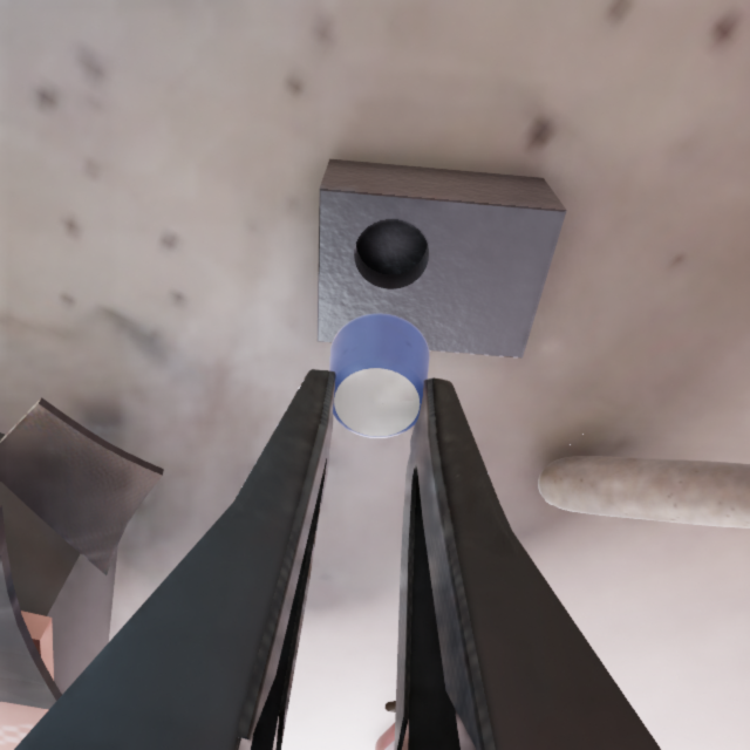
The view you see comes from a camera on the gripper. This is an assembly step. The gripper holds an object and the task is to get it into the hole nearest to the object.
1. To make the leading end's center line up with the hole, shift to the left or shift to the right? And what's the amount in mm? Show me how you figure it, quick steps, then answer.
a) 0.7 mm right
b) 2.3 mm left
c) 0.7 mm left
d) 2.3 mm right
Leading end at (379, 356), hole at (391, 255)
Gap along the axis ≈ 52.8 mm
Pushed straight in, it lands at (383, 247)
Its miss has a component of 8.1 px to the left
Scale that way ≈ 3.58 px/mm
Offset = 8.1 / 3.58 = 2.3 mm
So: d
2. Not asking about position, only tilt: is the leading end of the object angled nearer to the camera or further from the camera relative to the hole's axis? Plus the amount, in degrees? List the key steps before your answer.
If it were straight, the object would be seen about 35° from end-on
It's seen about 32° from end-on
Its rear end leans 35 - 32 = 3° nearer to the camera, so its leading end points further from the camera
So: 3° further
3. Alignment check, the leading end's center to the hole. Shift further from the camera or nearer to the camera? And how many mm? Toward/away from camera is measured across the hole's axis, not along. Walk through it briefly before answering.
Leading end at (379, 356), hole at (391, 255)
Gap along the axis ≈ 52.8 mm
Pushed straight in, it lands at (383, 247)
Its miss has a component of 8.1 px nearer to the camera
Scale that way ≈ 3.36 px/mm
Offset = 8.1 / 3.36 = 2.4 mm
So: 2.4 mm further
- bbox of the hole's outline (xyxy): [354, 219, 428, 288]
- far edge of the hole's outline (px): (390, 289)
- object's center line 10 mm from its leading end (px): (377, 385)
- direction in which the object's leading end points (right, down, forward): [0.04, -0.56, 0.83]
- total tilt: 3°
